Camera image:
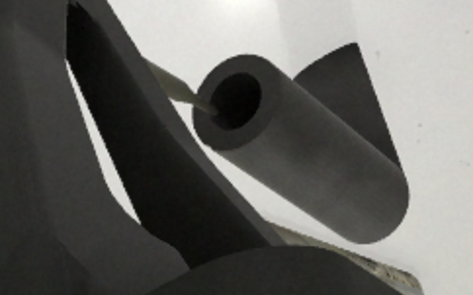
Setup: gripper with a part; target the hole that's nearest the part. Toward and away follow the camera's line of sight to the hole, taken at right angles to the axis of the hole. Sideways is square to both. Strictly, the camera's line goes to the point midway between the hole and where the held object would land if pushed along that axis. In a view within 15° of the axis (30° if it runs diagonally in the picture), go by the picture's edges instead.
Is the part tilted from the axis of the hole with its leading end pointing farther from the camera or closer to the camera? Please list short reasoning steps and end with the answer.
Leading end at (217, 113)
10 mm back along its center line: (185, 94)
If it were straight, that would be at (184, 89)
The difference has a component of 3.8 px closer to the camera
At about 4.36 px/mm, that's 3.8 / 4.36 = 0.9 mm
Its back end leans asin(0.9 / 10) = 5° that way, so its leading end points farther from the camera
Final answer: Farther
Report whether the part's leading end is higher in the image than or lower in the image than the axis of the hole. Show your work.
Leading end at (217, 113), hole at (234, 101)
Gap along the axis ≈ 1.8 mm
Pushed straight in, it lands at (223, 117)
Its miss has a component of 20.0 px down in the image
Scale that way ≈ 5.8 px/mm
Offset = 20.0 / 5.8 = 3.4 mm
Final answer: Lower
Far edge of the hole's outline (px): (215, 87)
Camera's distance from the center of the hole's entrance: 17.4 cm
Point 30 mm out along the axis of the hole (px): (128, 22)
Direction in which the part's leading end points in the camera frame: [0.59, 0.42, 0.69]
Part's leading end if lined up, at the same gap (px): (229, 96)
